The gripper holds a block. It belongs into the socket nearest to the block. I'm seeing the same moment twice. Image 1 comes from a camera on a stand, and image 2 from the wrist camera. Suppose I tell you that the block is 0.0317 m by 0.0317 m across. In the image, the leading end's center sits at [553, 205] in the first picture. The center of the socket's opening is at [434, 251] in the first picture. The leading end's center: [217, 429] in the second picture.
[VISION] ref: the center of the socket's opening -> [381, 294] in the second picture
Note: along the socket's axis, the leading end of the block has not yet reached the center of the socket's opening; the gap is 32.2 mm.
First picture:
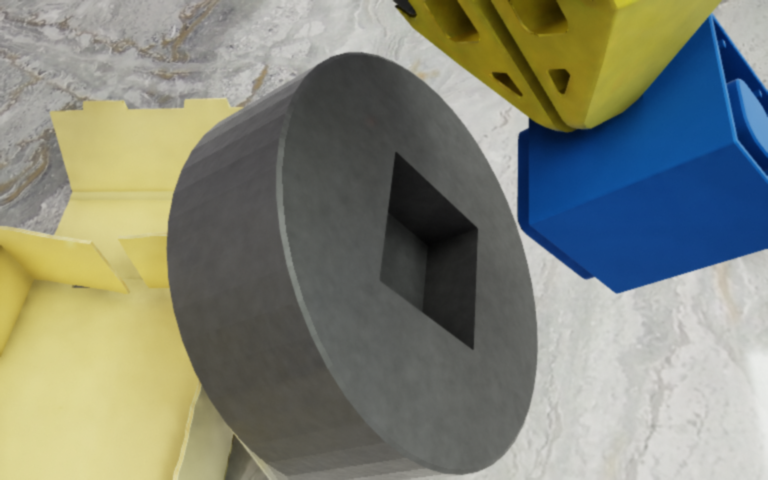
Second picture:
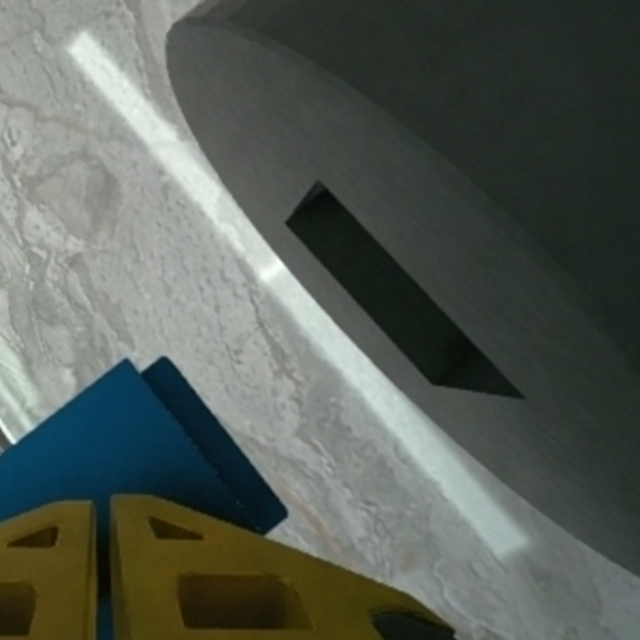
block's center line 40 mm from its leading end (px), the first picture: [743, 128]
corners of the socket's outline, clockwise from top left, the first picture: [395, 150], [478, 228], [473, 350], [379, 280]
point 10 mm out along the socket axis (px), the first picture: [469, 239]
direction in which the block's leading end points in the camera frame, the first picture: [-0.71, 0.32, 0.63]
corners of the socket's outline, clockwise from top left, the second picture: [318, 178], [527, 400], [431, 385], [283, 222]
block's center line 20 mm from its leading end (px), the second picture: [111, 513]
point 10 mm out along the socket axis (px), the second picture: [330, 335]
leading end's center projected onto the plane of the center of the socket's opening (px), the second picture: [383, 292]
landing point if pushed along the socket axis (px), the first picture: [431, 248]
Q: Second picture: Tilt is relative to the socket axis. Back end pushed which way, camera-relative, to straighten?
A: Away from the camera.
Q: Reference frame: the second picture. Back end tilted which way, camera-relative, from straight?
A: Toward the camera.
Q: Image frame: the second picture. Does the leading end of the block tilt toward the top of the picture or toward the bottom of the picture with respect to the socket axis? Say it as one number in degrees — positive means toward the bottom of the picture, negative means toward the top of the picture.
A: 1
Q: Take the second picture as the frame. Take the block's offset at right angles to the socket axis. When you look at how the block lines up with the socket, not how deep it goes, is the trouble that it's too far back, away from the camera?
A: No
